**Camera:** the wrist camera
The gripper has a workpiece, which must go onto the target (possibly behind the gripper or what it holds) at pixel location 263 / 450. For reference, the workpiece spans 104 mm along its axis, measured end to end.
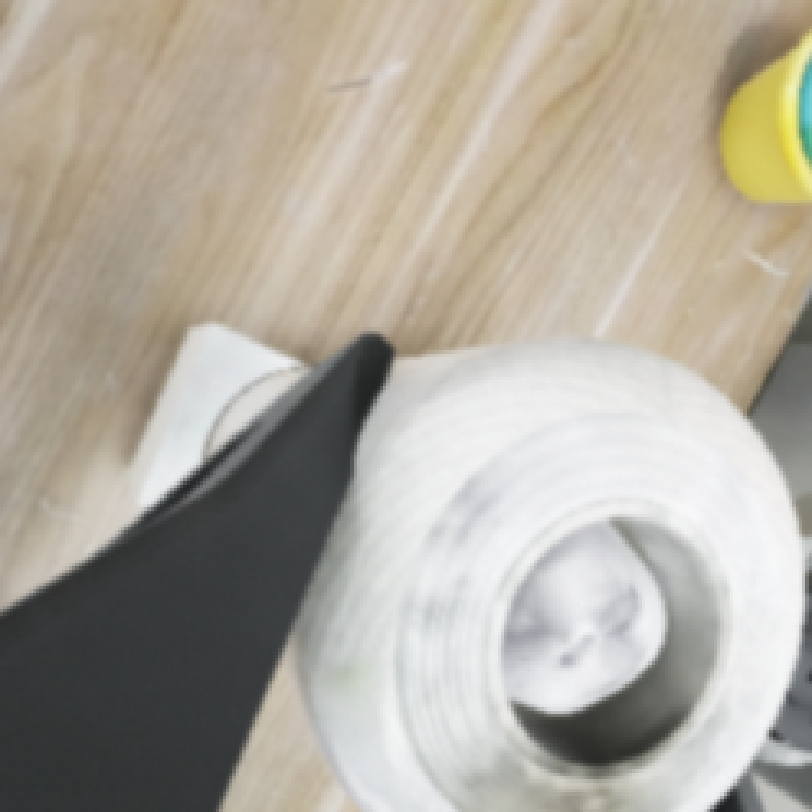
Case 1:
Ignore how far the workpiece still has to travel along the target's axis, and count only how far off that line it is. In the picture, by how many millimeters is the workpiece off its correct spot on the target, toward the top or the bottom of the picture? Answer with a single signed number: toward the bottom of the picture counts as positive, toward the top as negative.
-6.4 mm
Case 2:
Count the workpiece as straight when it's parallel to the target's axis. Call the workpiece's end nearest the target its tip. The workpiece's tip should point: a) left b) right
a
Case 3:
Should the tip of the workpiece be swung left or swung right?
It should be swung left.
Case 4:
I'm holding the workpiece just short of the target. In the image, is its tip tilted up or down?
Down
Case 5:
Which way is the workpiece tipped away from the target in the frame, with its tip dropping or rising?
dropping
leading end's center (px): [309, 475]
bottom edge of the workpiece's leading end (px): [310, 580]
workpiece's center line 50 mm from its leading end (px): [386, 516]
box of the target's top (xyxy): [134, 320, 381, 568]
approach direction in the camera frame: [-0.31, -0.13, 0.94]
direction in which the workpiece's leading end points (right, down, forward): [-0.26, -0.10, 0.96]
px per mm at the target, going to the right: 2.8
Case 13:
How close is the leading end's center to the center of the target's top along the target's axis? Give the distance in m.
Hard to tell from nearly end-on: probably 0.0790 to 0.1040 m. A side view would settle it.
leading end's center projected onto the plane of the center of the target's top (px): [236, 432]
